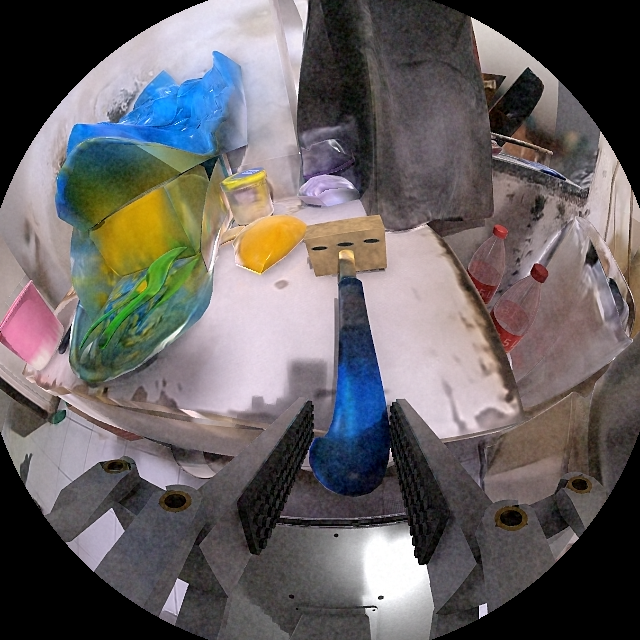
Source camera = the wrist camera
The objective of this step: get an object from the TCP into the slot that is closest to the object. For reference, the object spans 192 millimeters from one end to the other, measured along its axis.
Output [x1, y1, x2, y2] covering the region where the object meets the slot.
[300, 200, 400, 300]
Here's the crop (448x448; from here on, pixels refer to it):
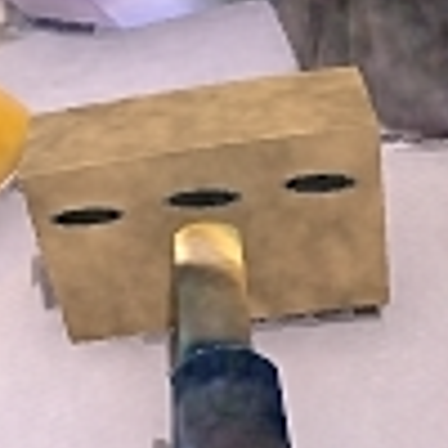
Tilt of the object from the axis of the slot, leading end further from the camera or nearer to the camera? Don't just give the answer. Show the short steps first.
If it were straight, the object would be seen about 33° from end-on
It's seen about 30° from end-on
Its tail end leans 33 - 30 = 3° nearer to the camera, so its leading end points further from the camera
Answer: further
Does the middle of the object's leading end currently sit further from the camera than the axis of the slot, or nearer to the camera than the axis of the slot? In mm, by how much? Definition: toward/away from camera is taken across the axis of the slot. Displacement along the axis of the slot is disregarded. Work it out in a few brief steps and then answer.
Leading end at (206, 223), slot at (202, 199)
Gap along the axis ≈ 2.4 mm
Pushed straight in, it lands at (205, 217)
Its miss has a component of 18.5 px further from the camera
Scale that way ≈ 4.01 px/mm
Offset = 18.5 / 4.01 = 4.6 mm
Answer: 4.6 mm further
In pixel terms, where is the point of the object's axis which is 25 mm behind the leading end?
(212, 289)
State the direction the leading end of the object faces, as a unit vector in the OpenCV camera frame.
[0.04, -0.73, 0.68]
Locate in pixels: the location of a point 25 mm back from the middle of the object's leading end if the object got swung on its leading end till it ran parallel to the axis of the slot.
(211, 295)
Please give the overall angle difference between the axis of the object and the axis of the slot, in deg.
3
